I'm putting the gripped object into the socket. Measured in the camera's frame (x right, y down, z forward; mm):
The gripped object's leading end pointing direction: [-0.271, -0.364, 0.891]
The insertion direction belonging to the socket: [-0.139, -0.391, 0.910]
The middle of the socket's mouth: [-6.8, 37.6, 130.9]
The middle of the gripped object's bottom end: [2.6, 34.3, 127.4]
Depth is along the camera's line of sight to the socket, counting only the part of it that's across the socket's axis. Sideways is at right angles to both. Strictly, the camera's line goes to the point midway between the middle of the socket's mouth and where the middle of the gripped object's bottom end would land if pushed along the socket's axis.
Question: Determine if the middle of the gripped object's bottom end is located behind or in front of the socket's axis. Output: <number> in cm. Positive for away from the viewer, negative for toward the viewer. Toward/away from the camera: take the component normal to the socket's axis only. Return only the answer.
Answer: -0.31

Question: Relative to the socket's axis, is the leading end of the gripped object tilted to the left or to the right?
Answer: left

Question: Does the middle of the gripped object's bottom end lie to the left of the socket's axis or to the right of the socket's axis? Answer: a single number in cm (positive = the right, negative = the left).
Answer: 0.96
